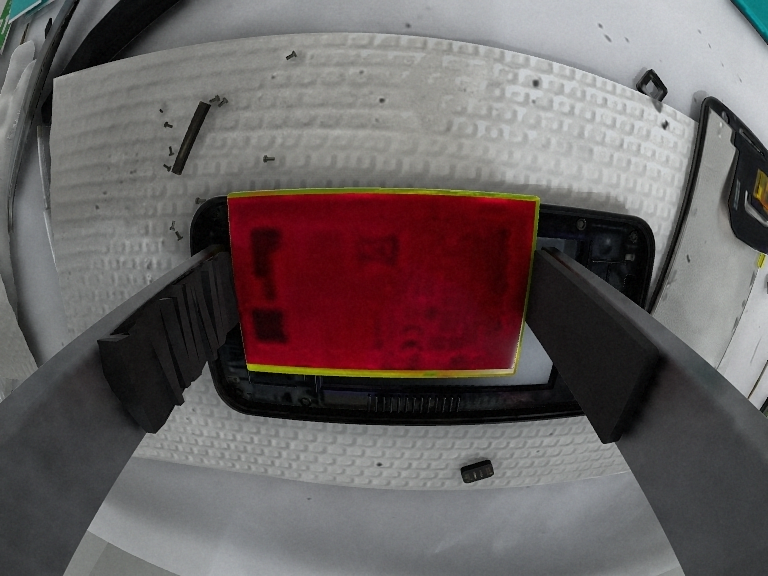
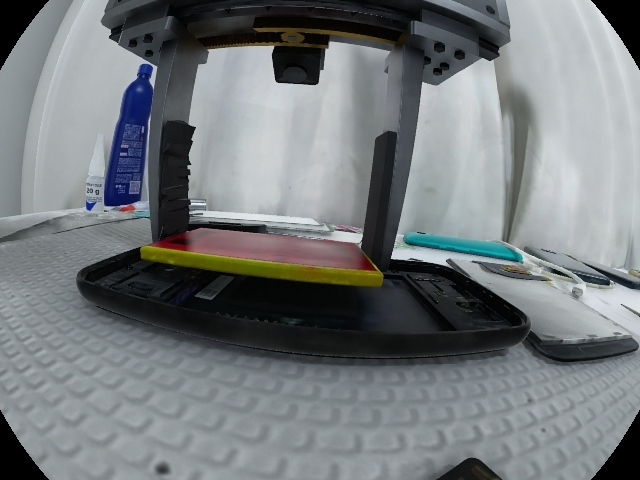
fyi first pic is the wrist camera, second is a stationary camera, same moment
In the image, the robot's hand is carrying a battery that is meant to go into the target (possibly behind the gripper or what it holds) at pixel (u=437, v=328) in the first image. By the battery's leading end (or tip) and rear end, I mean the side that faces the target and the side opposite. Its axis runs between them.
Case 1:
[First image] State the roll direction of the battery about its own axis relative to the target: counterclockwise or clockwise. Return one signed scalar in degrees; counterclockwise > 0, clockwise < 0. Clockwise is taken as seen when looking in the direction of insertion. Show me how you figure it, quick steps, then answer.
Across its leading end, its midline runs from [240, 284] to [524, 288]
Matched to the target, that would run from [240, 282] to [524, 290]
So it's rolled about 1° counterclockwise
So: 1
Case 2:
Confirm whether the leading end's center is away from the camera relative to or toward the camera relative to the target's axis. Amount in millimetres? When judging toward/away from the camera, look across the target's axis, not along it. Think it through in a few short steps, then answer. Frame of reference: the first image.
The first image: leading end at [381, 286], target at [437, 328]
The second image: leading end at [264, 256], target at [302, 274]
Let g be the gap along the axis, d the offset away from the first image's camera, and s the offset to the right in the first image
s ≈ -12.7 mm
In the first image it looks -14.2 mm out along the axis: 0.44 g + 0.89 d + 0.14 s = -14.2
In the second image it looks 5.3 mm out along the axis: 0.95 g - 0.31 d + 0.05 s = 5.3
Solving: g = 1.5 mm, d = -14.7 mm
So: Toward, 14.7 mm
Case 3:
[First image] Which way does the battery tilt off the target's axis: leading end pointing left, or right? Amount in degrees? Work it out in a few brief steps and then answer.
Leading end at [381, 286]
10 mm back along its center line: [380, 300]
If it were straight, that would be at [380, 300]
The difference has a component of 0.0 px right
At about 4.4 px/mm, that's 0.0 / 4.4 = 0.0 mm
Its rear end leans asin(0.0 / 10) = 0° that way
So: 0 degrees
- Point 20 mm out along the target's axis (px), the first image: [448, 366]
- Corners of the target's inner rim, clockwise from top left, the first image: [186, 203], [659, 224], [610, 410], [220, 410]
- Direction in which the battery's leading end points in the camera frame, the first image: [0.01, -0.31, 0.95]
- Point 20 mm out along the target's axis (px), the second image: [308, 212]
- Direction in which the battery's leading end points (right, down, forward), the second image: [-0.10, 0.98, 0.17]
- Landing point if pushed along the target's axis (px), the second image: [264, 259]
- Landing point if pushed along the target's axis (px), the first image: [381, 284]
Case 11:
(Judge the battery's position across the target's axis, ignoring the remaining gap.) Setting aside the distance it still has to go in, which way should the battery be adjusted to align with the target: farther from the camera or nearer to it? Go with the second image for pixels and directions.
Nearer
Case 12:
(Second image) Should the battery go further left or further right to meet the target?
right
